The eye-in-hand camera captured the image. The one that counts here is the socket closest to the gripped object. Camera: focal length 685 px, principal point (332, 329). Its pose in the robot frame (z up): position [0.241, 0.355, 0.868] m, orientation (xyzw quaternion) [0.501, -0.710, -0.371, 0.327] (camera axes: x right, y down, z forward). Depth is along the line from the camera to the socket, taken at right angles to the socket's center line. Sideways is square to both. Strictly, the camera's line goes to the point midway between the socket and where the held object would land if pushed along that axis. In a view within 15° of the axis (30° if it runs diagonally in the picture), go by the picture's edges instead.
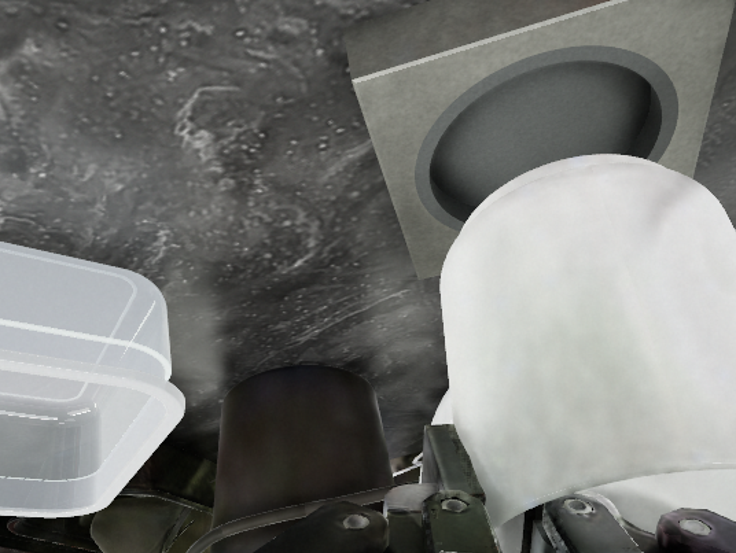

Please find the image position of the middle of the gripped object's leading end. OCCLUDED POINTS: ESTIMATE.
(570, 245)

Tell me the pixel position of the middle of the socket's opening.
(542, 157)

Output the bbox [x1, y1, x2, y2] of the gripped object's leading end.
[453, 150, 695, 318]

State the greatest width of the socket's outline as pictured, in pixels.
245 px

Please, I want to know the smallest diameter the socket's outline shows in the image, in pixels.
150 px

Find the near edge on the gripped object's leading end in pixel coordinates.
(542, 161)

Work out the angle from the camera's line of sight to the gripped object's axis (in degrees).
48°

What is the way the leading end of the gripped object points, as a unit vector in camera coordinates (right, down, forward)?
[0.01, -0.79, 0.62]

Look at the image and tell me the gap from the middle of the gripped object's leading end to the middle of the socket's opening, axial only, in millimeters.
46 mm

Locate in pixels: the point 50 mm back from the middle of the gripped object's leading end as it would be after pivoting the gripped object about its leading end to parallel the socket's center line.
(623, 402)

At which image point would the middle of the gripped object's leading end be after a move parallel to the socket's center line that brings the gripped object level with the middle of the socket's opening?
(531, 132)

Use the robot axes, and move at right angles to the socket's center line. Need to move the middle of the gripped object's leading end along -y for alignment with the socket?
yes

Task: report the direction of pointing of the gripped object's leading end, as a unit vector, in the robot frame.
[-0.15, -0.06, -0.99]

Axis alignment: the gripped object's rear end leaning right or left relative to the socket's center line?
left

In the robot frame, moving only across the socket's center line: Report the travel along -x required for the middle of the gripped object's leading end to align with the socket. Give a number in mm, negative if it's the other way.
13

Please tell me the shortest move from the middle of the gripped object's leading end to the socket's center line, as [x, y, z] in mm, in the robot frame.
[-12.9, -3.0, 0.0]

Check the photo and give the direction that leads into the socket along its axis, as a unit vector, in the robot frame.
[0.00, 0.00, -1.00]

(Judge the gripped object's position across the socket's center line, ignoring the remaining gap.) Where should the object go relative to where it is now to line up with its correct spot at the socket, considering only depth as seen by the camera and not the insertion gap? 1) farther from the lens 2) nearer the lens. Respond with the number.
1

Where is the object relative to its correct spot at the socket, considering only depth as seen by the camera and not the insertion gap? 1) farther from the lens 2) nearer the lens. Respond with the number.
2

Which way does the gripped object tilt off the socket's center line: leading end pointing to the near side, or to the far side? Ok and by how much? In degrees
far side, 9°

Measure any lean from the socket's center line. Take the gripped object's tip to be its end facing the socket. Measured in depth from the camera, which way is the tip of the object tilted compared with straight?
Away from the camera

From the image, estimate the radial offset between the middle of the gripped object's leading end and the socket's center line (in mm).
13 mm
